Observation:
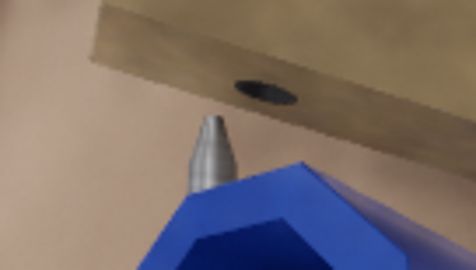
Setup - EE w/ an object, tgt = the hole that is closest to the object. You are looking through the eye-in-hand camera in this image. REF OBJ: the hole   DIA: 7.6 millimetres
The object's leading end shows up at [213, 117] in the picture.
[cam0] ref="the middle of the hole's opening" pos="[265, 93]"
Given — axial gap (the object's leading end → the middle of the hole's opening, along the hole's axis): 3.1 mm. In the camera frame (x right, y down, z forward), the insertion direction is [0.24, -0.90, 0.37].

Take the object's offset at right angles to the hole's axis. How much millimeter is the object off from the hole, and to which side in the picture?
6.3 mm to the left

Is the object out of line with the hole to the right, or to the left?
left

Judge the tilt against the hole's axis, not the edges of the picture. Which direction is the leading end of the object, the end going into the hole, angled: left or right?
left

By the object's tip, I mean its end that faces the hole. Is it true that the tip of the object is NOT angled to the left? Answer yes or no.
no

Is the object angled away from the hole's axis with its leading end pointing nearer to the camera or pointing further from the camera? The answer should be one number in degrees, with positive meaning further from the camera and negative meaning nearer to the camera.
-3

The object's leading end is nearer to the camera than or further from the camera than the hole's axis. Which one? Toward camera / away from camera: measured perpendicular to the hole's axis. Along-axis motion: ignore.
further

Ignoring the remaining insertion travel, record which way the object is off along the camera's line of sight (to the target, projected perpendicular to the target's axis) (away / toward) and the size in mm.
Away, 8.1 mm
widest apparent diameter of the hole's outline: 55 px
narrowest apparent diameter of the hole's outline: 16 px
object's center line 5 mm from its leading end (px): [212, 151]
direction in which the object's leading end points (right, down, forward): [0.01, -0.95, 0.32]
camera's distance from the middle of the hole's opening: 11.7 cm
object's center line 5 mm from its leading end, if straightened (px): [204, 150]
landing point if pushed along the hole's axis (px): [219, 97]
